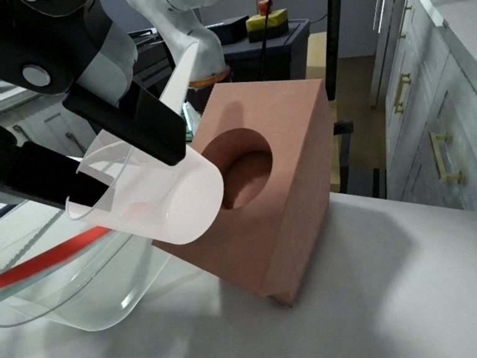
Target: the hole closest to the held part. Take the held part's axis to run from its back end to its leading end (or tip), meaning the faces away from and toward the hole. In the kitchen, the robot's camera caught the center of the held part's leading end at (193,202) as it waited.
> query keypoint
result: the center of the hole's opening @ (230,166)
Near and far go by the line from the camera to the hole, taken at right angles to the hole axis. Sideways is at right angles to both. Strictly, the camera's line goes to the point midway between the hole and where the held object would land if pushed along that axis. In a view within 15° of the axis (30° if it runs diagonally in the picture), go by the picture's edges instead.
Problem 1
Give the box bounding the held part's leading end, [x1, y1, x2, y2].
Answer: [166, 165, 225, 244]
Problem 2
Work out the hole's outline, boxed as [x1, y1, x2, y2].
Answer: [195, 128, 272, 209]
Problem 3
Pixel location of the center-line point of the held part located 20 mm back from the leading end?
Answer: (161,187)
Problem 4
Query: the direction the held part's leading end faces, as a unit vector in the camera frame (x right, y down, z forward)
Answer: [0.60, 0.41, 0.68]
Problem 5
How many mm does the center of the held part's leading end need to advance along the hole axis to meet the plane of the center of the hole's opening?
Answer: 6.3 mm
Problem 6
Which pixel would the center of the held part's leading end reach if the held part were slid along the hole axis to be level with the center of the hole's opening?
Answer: (200,205)
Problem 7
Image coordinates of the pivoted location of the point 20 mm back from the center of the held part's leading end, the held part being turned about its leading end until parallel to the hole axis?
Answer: (166,191)
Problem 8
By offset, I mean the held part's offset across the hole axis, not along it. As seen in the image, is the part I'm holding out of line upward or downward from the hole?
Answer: downward
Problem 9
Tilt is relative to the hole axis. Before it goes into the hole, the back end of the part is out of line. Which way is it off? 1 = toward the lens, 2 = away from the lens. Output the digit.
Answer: 2
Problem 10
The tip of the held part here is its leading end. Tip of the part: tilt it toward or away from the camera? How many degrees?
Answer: Away, 13°
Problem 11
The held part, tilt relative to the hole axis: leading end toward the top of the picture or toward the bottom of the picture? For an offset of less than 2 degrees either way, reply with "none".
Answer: none
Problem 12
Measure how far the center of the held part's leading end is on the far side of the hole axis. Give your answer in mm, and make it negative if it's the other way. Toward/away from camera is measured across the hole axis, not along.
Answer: 4.1
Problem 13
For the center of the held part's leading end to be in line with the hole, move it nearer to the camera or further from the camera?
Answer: Nearer
